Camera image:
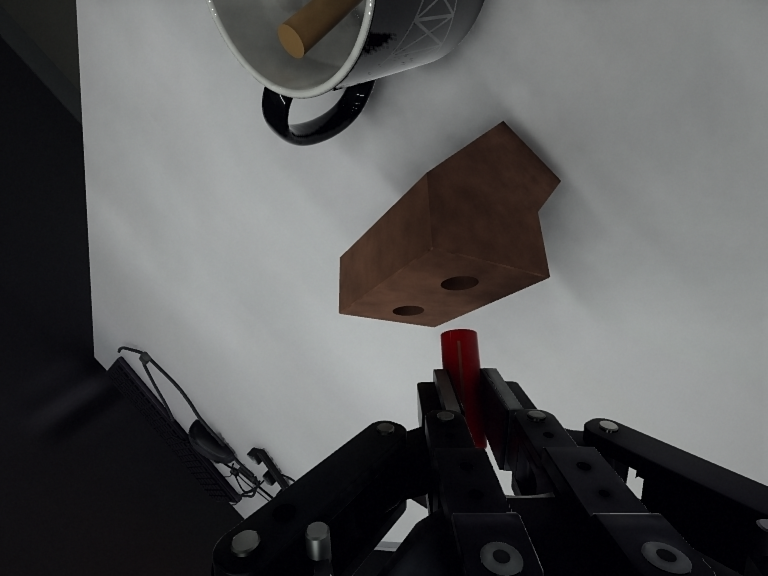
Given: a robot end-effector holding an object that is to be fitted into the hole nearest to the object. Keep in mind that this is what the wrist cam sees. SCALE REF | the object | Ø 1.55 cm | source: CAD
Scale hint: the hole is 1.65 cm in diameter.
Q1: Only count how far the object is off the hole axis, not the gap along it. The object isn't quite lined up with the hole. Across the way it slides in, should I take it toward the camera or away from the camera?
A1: toward

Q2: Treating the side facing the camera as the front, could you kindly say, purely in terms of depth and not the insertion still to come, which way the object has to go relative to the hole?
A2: Toward the front

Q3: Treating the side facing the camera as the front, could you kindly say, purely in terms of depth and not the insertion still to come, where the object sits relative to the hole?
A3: Behind it

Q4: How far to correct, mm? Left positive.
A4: -2 mm

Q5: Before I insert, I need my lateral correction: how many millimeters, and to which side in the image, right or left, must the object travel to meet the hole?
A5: 2 mm, right
